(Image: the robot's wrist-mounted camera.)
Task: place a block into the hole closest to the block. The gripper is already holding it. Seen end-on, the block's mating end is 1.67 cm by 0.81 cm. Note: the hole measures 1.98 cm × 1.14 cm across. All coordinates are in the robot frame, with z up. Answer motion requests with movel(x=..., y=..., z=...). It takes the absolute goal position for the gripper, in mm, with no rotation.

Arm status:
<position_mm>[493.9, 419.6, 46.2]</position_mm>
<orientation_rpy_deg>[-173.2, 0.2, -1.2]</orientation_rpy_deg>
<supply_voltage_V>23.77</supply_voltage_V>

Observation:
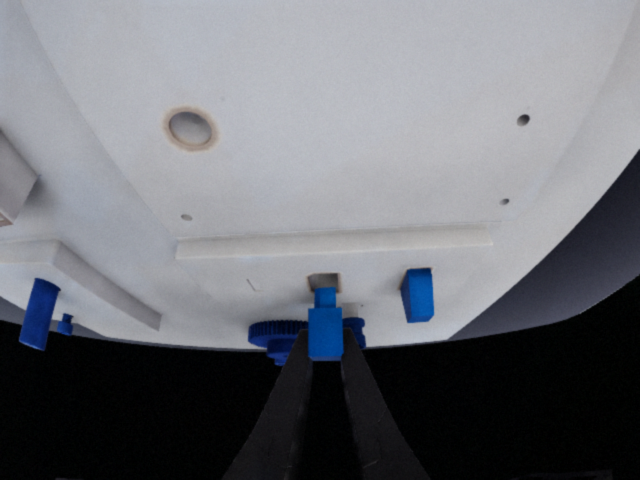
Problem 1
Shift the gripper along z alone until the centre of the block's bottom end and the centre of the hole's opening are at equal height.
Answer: movel(x=493.9, y=419.6, z=42.2)
